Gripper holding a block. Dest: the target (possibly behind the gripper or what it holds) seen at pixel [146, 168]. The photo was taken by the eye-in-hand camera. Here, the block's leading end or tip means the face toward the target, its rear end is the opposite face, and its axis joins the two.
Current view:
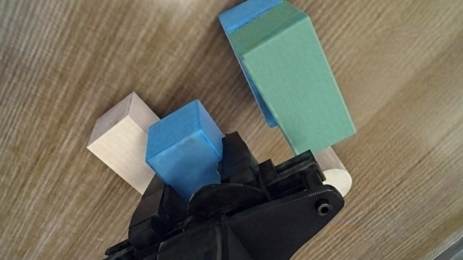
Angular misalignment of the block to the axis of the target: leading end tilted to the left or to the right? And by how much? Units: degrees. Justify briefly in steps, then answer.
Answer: Leading end at (205, 153)
20 mm back along its center line: (207, 177)
If it were straight, that would be at (207, 176)
The difference has a component of 0.5 px to the left
At about 2.03 px/mm, that's 0.5 / 2.03 = 0.2 mm
Its rear end leans asin(0.2 / 20) = 1° that way, so its leading end points to the right
Answer: Right, 1 degree
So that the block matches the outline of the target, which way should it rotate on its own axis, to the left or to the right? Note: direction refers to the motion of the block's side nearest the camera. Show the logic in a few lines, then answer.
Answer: Across its leading end, its midline runs from (182, 165) to (228, 141)
Matched to the target, that would run from (183, 166) to (227, 139)
So it's rolled about 5° to the right
Answer: Left
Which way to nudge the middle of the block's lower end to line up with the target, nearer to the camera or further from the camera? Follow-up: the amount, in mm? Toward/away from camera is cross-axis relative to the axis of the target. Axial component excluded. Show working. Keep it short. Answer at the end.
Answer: Leading end at (205, 153), target at (146, 168)
Gap along the axis ≈ 3.0 mm
Pushed straight on, it lands at (204, 150)
Its miss has a component of 17.3 px nearer to the camera
Scale that way ≈ 1.48 px/mm
Offset = 17.3 / 1.48 = 11.7 mm
Answer: Further, 11.7 mm
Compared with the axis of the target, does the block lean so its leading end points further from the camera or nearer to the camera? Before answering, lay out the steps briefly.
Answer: If it were straight, the block would be seen about 35° from end-on
It's seen about 37° from end-on
Its rear end leans 37 - 35 = 2° further from the camera, so its leading end points nearer to the camera
Answer: Nearer
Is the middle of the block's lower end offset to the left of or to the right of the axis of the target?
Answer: Right
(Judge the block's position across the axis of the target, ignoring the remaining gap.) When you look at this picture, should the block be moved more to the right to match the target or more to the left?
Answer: left
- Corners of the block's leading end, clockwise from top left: (147, 125), (197, 97), (254, 177), (210, 198)
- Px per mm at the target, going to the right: 1.9
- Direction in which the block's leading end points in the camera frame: [-0.12, -0.55, 0.83]
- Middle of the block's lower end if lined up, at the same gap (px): (145, 171)
